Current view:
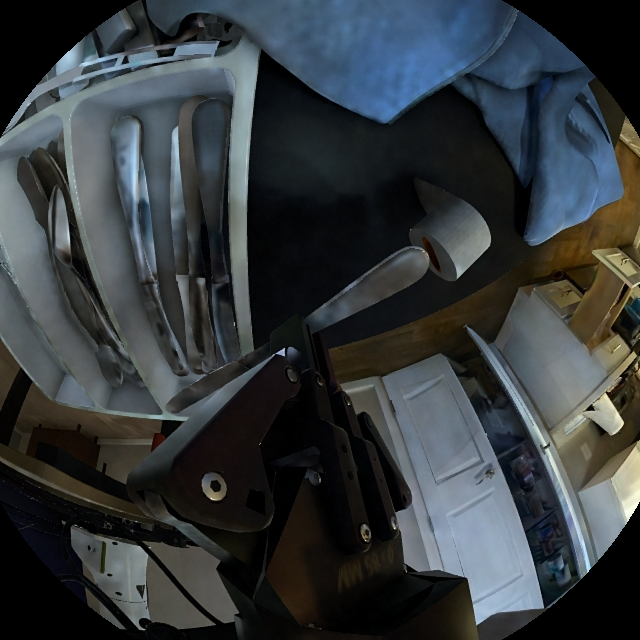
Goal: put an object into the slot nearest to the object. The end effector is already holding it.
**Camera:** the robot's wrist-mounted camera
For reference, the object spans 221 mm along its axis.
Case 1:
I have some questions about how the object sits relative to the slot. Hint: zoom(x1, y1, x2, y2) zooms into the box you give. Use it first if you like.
zoom(280, 180, 510, 410)
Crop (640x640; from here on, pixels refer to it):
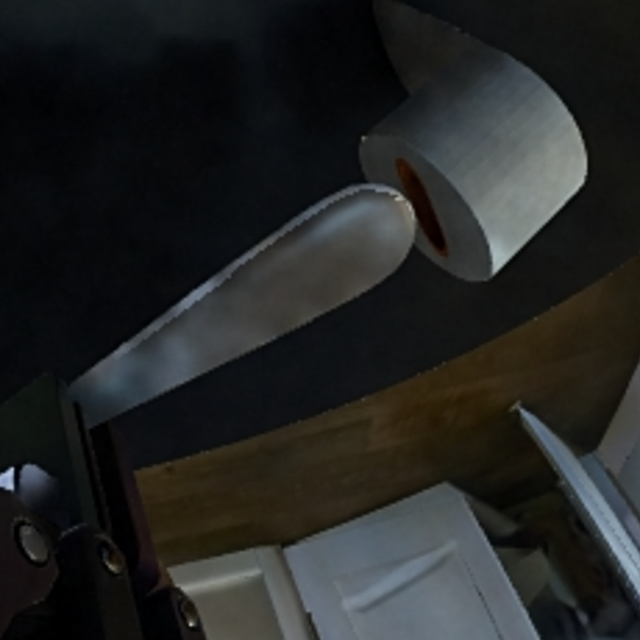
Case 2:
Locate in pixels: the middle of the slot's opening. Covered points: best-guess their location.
(423, 210)
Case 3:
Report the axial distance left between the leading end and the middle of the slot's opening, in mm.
9 mm
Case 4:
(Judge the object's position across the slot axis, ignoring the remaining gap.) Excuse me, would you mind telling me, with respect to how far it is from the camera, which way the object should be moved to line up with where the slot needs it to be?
Farther from the camera
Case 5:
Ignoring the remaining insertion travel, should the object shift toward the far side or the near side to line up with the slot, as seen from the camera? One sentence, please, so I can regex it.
It should shift toward the far side.
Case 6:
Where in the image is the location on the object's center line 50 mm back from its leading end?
(166, 354)
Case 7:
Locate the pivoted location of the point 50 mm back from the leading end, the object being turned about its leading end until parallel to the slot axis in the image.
(190, 402)
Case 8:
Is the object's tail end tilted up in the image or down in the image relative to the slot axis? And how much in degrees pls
Up, 11°
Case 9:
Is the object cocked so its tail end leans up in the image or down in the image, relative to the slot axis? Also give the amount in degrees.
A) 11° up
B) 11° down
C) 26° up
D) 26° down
A
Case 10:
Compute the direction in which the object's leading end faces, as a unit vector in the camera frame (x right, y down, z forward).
[0.81, -0.49, -0.32]
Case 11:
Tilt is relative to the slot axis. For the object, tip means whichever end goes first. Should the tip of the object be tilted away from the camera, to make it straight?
Yes
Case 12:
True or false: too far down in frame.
False
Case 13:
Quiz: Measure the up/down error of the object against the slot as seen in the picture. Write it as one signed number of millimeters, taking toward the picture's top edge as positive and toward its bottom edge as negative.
+2 mm
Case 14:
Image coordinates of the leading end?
(411, 207)
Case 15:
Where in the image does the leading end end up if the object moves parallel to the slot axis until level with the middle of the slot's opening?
(444, 177)
